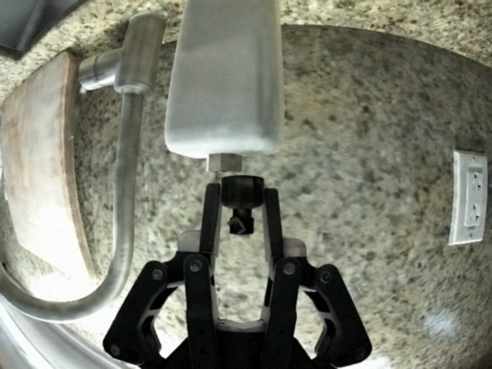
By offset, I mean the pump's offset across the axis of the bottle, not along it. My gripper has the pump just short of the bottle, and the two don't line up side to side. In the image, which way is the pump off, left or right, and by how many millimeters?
Right, 11 mm
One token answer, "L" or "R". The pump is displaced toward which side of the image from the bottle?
R
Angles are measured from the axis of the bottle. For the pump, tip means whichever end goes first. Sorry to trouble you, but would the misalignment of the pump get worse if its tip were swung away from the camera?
Yes
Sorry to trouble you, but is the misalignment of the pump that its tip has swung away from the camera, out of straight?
Yes
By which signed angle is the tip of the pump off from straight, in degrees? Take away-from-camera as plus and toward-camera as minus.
+7°
